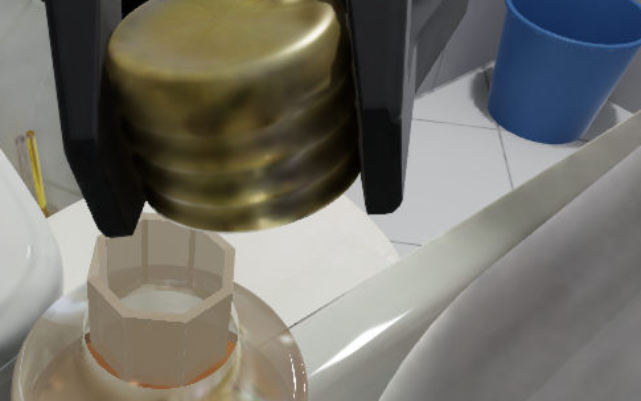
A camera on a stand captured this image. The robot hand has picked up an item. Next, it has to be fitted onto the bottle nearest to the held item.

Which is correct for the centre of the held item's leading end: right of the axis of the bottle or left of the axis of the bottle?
Right

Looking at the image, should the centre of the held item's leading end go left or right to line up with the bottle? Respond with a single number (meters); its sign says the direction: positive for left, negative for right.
0.0100

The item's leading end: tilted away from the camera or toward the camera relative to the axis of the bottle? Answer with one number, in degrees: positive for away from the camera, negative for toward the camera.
-4

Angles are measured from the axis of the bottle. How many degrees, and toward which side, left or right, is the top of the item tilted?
15 degrees, left

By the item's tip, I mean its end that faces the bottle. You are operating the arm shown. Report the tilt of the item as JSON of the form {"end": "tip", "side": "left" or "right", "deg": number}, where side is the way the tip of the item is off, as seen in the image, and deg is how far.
{"end": "tip", "side": "right", "deg": 15}

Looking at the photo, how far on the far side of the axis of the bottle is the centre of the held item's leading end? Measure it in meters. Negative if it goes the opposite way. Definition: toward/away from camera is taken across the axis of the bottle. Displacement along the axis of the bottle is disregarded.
-0.0028

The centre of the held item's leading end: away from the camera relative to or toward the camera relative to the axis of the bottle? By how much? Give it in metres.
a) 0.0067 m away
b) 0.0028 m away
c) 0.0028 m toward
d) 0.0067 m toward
c

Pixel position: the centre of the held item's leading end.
[251, 159]

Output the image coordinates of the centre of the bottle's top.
[163, 263]

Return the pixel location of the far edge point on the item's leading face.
[252, 100]

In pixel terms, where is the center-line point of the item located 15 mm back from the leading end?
[227, 43]

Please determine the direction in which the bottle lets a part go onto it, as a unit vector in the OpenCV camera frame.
[-0.06, 0.75, 0.66]

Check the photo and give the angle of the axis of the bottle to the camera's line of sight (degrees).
43°

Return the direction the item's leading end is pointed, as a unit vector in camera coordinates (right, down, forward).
[0.20, 0.79, 0.58]

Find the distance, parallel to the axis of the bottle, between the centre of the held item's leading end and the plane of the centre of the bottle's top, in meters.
0.0218 m

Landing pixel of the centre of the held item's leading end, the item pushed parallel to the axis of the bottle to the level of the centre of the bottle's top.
[235, 284]

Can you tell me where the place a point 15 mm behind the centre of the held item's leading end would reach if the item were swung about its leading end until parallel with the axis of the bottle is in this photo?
[264, 47]

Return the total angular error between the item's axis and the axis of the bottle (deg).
15°
